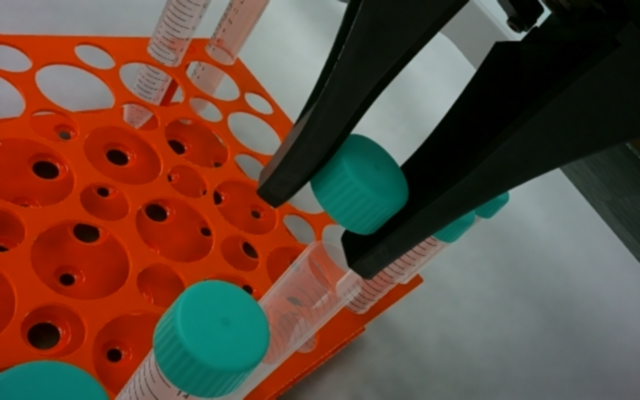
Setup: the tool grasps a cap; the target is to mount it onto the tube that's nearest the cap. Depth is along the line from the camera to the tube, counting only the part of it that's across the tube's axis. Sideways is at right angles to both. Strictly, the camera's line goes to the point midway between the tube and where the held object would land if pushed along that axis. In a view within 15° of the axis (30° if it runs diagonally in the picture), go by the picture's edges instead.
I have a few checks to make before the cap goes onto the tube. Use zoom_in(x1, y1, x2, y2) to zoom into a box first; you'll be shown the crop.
zoom_in(190, 130, 440, 380)
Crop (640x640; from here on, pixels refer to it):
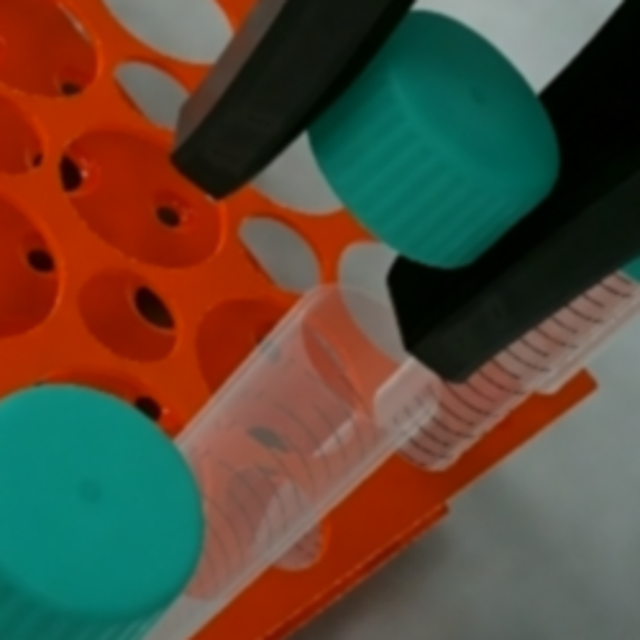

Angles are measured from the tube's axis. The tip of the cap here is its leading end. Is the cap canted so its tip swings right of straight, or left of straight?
Left

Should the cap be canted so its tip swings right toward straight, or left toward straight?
Right
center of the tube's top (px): (369, 354)
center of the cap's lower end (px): (398, 167)
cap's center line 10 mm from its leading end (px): (473, 101)
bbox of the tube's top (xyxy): [294, 283, 440, 428]
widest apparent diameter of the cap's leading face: 239 px
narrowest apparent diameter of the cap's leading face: 128 px
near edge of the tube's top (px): (330, 398)
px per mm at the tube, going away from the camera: 6.6
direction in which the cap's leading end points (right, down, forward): [-0.61, 0.56, 0.57]

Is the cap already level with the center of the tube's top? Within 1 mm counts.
no
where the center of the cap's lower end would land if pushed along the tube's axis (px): (294, 285)
